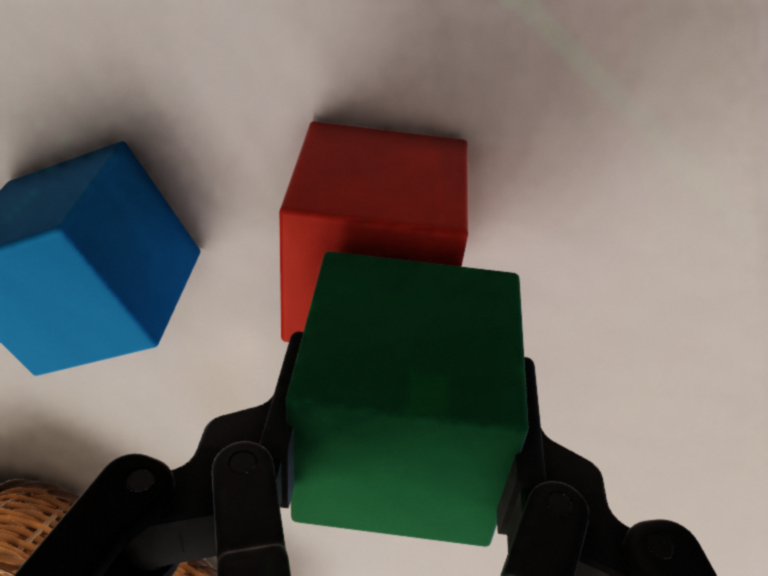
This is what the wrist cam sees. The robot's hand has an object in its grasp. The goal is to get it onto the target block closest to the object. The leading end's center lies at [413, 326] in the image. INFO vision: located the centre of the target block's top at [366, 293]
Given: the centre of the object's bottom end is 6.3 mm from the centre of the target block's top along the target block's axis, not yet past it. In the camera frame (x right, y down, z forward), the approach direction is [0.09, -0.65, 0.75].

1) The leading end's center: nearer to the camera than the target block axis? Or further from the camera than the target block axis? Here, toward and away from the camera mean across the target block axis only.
further
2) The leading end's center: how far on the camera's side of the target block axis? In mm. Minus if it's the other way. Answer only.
-4.6
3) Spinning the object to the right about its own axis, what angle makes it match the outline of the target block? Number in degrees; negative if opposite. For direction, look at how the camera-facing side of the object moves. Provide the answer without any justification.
1
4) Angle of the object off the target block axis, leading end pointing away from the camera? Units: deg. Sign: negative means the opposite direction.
-1
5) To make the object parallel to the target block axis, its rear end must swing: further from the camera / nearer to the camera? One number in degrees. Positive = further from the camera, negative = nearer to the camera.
-1
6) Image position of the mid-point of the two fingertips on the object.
[409, 360]
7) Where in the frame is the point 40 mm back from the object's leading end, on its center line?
[400, 446]
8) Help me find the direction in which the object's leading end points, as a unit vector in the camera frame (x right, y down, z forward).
[0.10, -0.66, 0.74]
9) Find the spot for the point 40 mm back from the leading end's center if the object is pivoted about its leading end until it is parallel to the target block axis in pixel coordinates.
[403, 445]
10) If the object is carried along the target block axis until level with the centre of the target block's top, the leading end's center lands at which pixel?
[414, 311]
